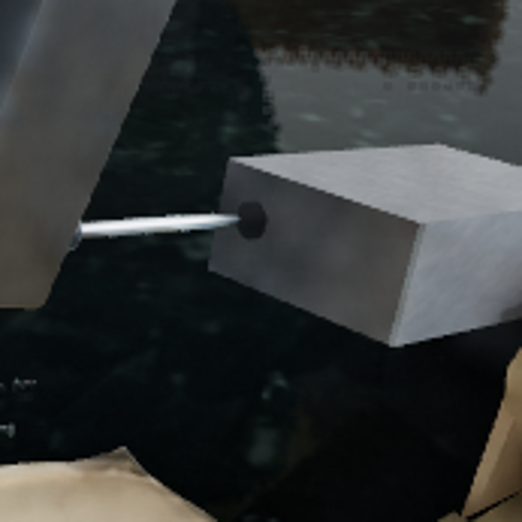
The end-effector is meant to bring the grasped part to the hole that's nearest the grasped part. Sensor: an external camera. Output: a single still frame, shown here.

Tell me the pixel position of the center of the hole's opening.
(251, 220)

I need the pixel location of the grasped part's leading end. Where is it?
(237, 218)

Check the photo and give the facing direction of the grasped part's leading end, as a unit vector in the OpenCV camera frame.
[0.71, -0.17, 0.68]

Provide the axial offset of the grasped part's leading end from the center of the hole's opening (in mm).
3.1 mm

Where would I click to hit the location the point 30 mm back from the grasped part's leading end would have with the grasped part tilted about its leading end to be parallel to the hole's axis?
(66, 237)

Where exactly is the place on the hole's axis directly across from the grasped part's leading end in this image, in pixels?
(235, 222)

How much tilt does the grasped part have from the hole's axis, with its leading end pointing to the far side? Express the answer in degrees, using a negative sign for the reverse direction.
5.9

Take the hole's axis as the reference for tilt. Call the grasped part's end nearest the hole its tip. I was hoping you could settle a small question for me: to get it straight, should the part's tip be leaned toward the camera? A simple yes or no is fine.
Yes

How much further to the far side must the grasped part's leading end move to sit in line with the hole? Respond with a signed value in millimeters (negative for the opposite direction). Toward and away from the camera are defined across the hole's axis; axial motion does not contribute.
0.3

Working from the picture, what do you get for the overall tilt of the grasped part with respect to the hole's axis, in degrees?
6.0°
